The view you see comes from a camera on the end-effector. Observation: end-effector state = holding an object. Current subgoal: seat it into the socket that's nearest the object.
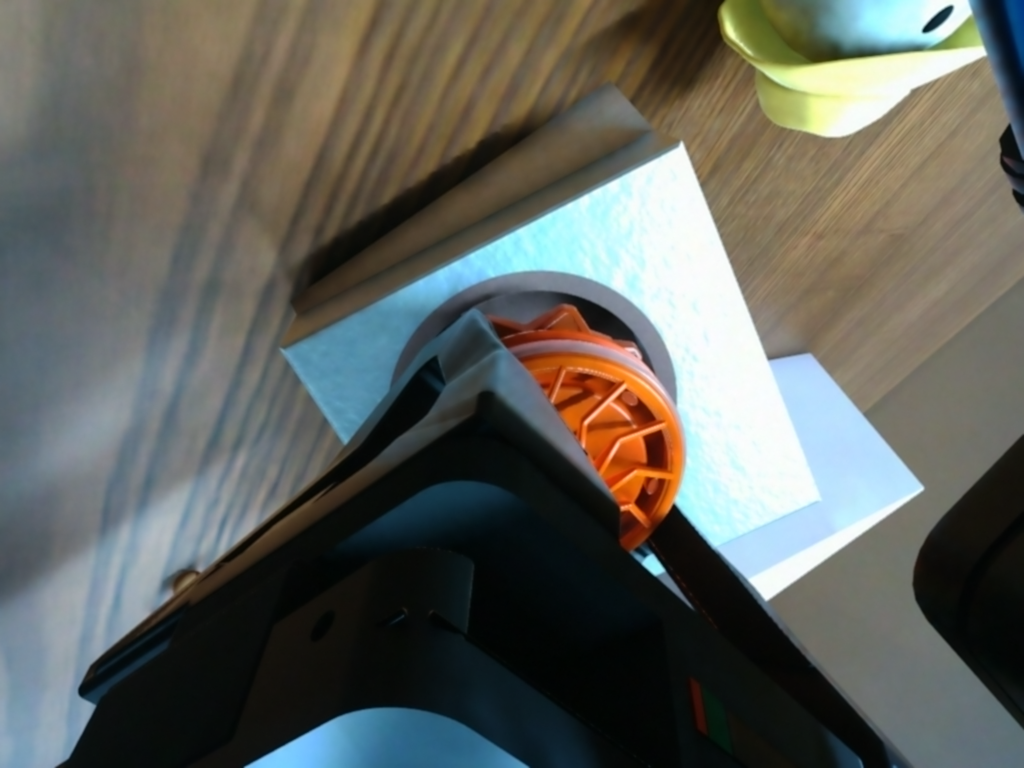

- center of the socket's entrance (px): x=534, y=412
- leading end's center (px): x=534, y=414
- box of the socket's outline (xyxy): [407, 290, 657, 519]
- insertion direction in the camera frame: [-0.08, -0.39, 0.92]
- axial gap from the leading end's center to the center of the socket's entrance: 7.2 mm
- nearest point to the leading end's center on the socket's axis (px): x=537, y=426
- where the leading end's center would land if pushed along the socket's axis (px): x=531, y=400

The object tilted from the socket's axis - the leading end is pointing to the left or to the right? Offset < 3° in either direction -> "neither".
neither

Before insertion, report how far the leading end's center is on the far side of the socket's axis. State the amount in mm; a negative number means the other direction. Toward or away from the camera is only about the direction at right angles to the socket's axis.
-2.8

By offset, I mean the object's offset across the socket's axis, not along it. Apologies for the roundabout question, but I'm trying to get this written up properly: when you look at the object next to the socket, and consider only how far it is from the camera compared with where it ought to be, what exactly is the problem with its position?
It's too close to the camera

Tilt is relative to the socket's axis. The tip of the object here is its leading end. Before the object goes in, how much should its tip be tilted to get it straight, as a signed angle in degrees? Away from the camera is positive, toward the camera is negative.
+4°

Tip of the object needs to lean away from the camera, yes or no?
Yes
